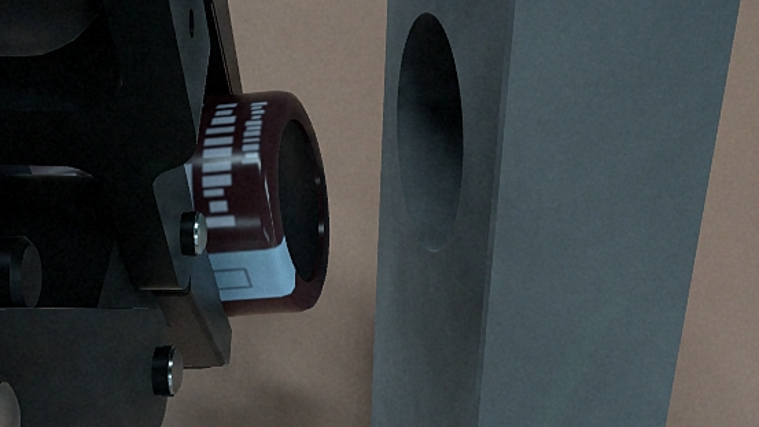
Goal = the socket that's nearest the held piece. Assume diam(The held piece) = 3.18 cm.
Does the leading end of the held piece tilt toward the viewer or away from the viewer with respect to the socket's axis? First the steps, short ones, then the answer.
If it were straight, the held piece would be seen about 80° from end-on
It's seen about 105° from end-on
Its rear end leans 105 - 80 = 25° away from the viewer, so its leading end points toward the viewer
Final answer: toward
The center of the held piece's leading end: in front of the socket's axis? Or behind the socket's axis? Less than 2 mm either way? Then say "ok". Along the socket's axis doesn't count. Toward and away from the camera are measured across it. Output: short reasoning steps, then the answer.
Leading end at (303, 201), socket at (426, 134)
Gap along the axis ≈ 20.7 mm
Pushed straight in, it lands at (441, 194)
Its miss has a component of 12.8 px toward the viewer
Scale that way ≈ 1.86 px/mm
Offset = 12.8 / 1.86 = 6.9 mm
Final answer: in front
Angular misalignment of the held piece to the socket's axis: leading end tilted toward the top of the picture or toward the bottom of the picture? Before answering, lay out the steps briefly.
Leading end at (303, 201)
10 mm back along its center line: (236, 206)
If it were straight, that would be at (233, 204)
The difference has a component of 3.3 px toward the bottom of the picture
At about 7.04 px/mm, that's 3.3 / 7.04 = 0.5 mm
Its rear end leans asin(0.5 / 10) = 3° that way, so its leading end points toward the top of the picture
Final answer: up
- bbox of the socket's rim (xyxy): [396, 12, 463, 251]
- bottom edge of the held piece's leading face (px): (314, 309)
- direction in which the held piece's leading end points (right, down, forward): [0.99, -0.07, -0.12]
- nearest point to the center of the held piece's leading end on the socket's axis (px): (292, 137)
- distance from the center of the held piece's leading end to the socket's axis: 11.5 mm
